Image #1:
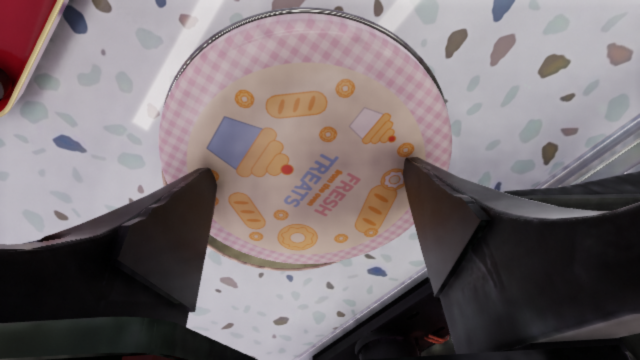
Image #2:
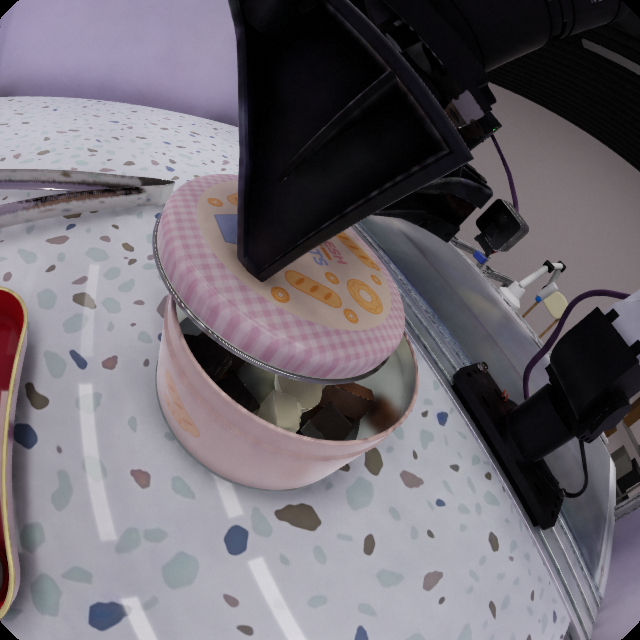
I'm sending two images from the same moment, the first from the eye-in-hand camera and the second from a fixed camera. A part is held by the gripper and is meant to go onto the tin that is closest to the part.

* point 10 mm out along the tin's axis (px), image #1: x=284, y=201
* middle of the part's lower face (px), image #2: x=288, y=264
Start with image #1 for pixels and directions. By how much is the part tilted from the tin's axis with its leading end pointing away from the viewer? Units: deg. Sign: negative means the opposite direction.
-4
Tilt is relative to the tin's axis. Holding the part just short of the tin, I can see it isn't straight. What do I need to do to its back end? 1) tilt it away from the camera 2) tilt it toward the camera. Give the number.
2
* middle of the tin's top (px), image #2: x=311, y=314
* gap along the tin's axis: 7.7 mm
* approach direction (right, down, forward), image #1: [-0.03, -0.56, 0.83]
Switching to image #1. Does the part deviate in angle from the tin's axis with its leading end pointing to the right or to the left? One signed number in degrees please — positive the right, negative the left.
0
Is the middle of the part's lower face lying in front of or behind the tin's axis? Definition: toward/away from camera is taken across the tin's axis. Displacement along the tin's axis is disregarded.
in front
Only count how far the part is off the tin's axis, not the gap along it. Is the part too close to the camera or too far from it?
Too close
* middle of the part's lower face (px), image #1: x=307, y=159
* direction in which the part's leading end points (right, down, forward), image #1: [-0.03, -0.62, 0.78]
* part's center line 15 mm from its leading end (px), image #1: x=307, y=177
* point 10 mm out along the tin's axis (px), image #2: x=321, y=299
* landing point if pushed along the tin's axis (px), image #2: x=282, y=275
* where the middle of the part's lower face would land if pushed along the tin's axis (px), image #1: x=307, y=151
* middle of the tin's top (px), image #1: x=285, y=190
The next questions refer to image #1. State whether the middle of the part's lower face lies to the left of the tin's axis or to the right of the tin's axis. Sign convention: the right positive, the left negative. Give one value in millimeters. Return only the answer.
+10.8
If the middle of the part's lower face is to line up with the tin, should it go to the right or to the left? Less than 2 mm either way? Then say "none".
left
